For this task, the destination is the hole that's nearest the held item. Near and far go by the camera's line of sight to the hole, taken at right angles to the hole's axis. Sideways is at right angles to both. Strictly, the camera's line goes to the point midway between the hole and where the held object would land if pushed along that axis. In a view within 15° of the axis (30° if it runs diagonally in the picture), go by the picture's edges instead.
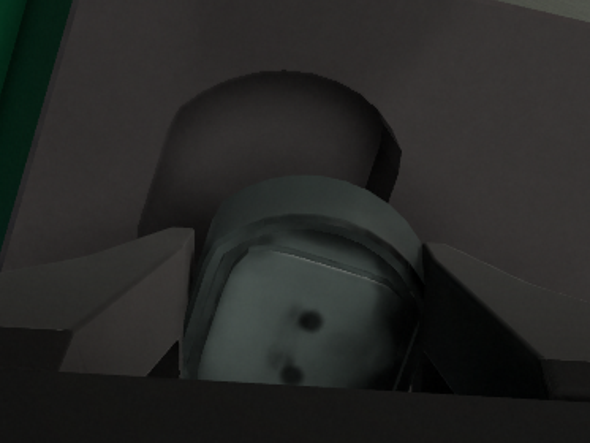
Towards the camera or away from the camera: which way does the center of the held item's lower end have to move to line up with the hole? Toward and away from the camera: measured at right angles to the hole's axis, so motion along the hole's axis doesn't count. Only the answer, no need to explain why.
Towards
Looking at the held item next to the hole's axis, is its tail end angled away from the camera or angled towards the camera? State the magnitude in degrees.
Towards, 11.2°
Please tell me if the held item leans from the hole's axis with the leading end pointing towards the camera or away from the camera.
Away
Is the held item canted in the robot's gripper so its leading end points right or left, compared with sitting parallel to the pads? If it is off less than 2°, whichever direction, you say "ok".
ok
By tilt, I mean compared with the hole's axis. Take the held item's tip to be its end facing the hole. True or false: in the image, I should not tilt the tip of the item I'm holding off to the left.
False
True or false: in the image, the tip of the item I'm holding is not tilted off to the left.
True
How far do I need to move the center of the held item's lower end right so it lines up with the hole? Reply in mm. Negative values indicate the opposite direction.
0.9
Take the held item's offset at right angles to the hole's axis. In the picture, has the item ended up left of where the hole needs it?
Yes
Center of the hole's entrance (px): [270, 199]
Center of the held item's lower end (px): [305, 292]
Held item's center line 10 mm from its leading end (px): [302, 332]
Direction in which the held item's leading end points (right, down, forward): [0.01, -0.26, 0.97]
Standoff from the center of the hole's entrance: 18.8 mm
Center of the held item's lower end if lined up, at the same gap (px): [307, 276]
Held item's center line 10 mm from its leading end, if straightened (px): [327, 339]
